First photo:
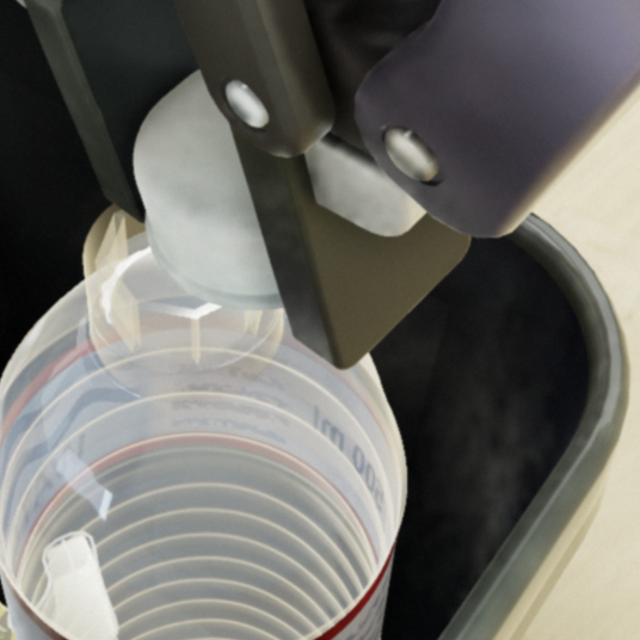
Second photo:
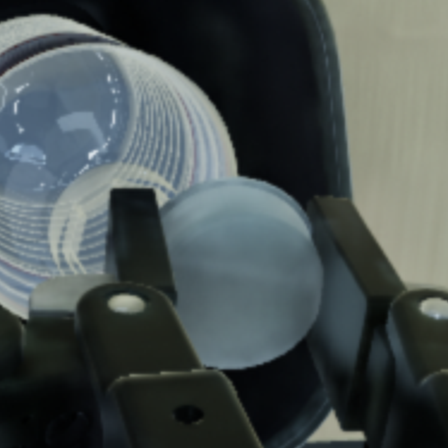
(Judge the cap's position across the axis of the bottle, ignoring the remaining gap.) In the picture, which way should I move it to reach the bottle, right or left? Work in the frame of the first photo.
left

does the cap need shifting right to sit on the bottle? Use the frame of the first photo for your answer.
no

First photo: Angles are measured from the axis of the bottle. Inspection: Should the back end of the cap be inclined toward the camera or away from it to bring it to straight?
The back end should be inclined 3° away from the camera.

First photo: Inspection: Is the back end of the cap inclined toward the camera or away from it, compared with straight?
The back end is inclined 3° toward the camera.

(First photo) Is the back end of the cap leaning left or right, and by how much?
Left, 11°

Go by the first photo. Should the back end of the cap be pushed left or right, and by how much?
Right, 11°

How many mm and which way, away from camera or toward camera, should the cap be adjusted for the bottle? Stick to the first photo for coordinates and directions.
7.6 mm away from the camera.

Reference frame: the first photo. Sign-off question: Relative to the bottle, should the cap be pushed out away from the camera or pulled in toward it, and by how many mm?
Out away from the camera, 7.6 mm
